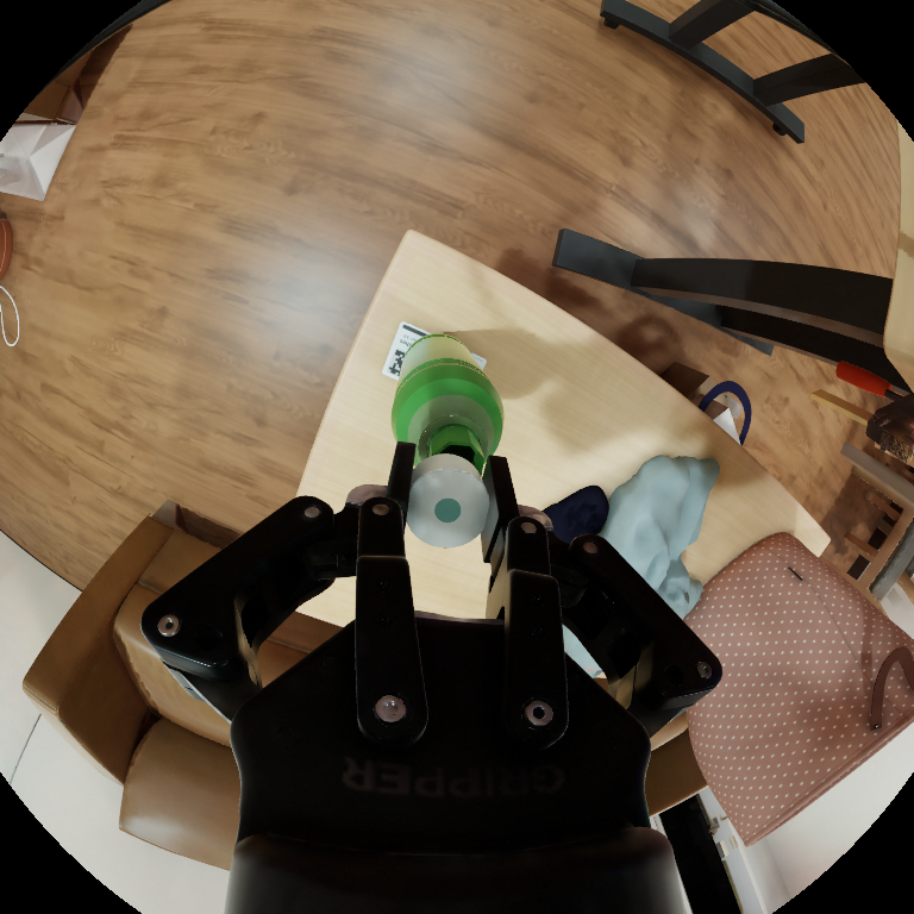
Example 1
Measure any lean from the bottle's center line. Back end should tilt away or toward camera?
away
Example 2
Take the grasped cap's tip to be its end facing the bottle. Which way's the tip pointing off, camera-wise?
Away from the camera.
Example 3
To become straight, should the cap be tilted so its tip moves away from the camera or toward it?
It should be tilted so its tip moves toward the camera.
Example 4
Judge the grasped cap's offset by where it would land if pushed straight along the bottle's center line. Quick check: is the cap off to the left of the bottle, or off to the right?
It's off to the left.
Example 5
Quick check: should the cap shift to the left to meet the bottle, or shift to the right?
It should shift to the right.
